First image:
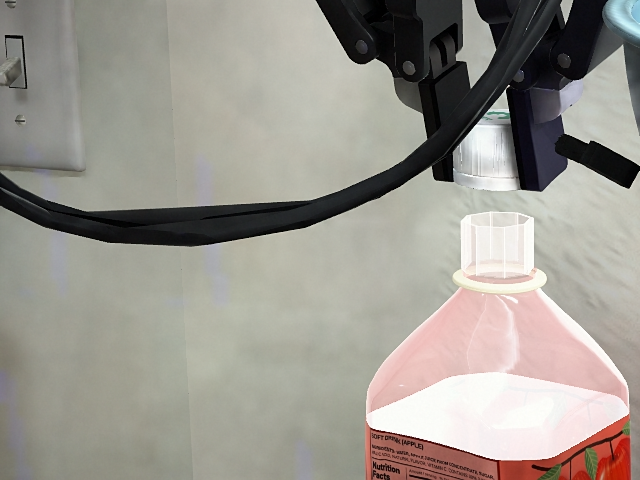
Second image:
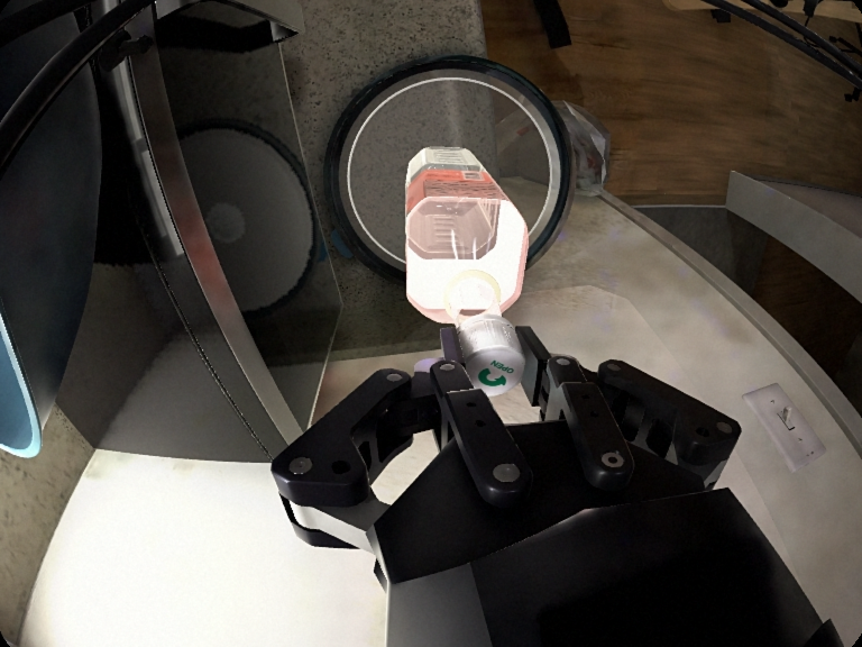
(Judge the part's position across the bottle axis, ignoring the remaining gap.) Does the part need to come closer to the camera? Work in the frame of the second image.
Yes.
